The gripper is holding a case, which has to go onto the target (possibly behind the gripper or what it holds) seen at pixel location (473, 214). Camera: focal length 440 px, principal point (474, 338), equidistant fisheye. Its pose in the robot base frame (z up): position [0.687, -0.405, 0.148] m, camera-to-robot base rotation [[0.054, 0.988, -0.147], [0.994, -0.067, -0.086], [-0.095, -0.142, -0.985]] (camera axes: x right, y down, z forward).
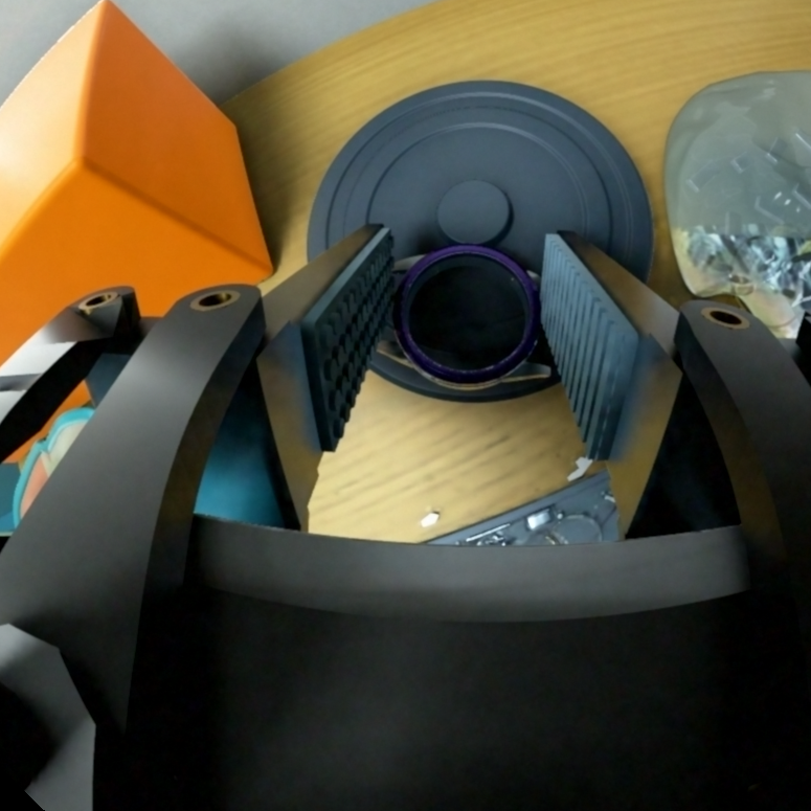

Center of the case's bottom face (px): (467, 320)
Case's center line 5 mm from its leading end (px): (467, 314)
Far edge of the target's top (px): (426, 87)
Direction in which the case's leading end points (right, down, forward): [-0.03, 0.27, 0.96]
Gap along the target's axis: 6.3 mm
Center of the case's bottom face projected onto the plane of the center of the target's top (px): (469, 324)
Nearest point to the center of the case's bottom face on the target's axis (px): (471, 205)
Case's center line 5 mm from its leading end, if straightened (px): (464, 316)

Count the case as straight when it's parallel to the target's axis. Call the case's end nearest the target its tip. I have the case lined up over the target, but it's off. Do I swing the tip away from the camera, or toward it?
Away from the camera.

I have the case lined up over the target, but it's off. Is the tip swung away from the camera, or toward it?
Toward the camera.

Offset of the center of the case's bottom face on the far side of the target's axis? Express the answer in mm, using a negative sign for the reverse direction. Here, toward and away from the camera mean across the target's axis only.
-32.2

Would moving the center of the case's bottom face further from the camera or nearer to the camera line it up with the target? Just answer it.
Further

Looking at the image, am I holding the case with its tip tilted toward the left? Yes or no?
Yes

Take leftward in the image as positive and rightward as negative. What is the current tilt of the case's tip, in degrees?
9°

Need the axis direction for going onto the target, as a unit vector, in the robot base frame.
[0.00, 0.00, -1.00]

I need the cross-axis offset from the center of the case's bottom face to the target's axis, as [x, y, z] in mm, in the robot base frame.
[-34.1, 3.1, 0.0]

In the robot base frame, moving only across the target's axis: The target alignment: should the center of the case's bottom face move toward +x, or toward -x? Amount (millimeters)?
-x, 34.1 mm
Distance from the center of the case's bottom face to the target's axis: 34.3 mm
